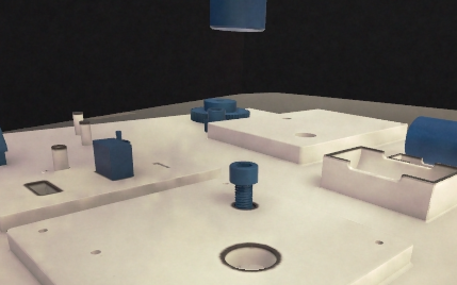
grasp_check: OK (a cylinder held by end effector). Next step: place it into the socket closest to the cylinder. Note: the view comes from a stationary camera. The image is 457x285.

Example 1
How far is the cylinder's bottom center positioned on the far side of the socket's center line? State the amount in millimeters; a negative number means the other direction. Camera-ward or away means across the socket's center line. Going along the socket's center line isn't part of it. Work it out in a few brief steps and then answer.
Bottom at (237, 30), socket at (250, 256)
Gap along the axis ≈ 72.0 mm
Pushed straight in, it lands at (235, 251)
Its miss has a component of 4.5 px away from the camera
Scale that way ≈ 1.34 px/mm
Offset = 4.5 / 1.34 = 3.4 mm
So: 3.4
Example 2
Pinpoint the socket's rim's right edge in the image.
(276, 256)
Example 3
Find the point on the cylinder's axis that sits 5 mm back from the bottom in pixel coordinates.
(238, 11)
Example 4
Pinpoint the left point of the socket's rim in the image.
(224, 256)
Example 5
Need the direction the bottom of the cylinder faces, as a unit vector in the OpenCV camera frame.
[-0.06, 0.93, 0.37]
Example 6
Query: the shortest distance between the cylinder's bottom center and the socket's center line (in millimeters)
6.5
